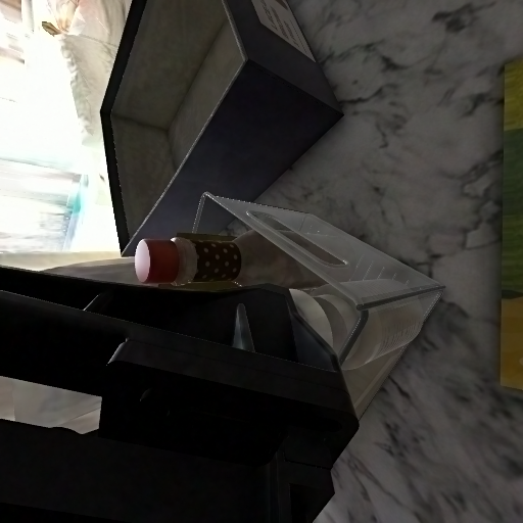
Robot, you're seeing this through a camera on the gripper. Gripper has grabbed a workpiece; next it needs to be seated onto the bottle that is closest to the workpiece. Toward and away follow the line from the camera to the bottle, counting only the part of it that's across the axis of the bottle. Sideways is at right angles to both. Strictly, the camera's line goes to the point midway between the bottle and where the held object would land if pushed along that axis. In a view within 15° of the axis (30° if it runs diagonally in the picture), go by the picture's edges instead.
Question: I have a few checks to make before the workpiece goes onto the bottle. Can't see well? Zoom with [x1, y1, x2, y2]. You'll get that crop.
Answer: [210, 250, 370, 410]
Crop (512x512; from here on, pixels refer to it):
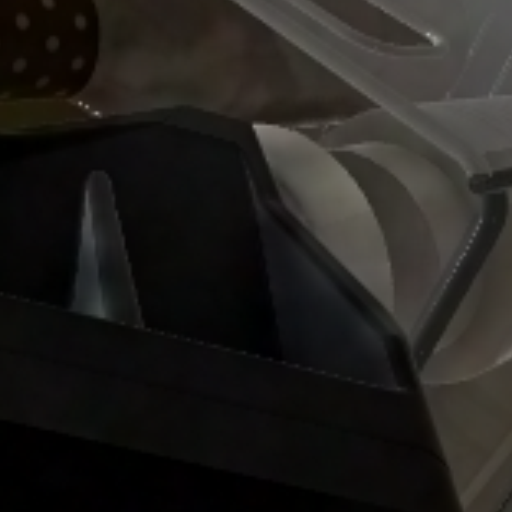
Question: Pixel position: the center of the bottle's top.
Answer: (340, 260)
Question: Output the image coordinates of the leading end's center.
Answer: (274, 260)
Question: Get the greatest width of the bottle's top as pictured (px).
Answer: 233 px
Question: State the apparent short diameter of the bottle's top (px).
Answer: 175 px
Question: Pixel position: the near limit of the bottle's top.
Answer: (434, 235)
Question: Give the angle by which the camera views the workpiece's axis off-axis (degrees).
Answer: 42.2 degrees
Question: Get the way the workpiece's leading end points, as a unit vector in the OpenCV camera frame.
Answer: [0.71, -0.06, 0.70]
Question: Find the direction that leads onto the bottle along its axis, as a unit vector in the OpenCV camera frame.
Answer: [0.74, 0.00, 0.68]
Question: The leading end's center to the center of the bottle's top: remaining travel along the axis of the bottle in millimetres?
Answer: 17.1 mm
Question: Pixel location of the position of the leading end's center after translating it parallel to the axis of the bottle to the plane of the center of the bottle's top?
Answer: (336, 244)
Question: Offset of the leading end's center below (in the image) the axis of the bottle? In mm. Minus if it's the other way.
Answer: -3.0
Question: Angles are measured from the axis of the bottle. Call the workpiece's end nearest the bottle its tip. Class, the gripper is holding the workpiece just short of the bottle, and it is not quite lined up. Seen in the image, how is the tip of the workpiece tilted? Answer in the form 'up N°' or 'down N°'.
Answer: up 3.6°
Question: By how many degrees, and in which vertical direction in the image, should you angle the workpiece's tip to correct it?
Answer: 3.6° down
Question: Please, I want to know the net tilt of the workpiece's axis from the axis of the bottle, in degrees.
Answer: 3.6 degrees
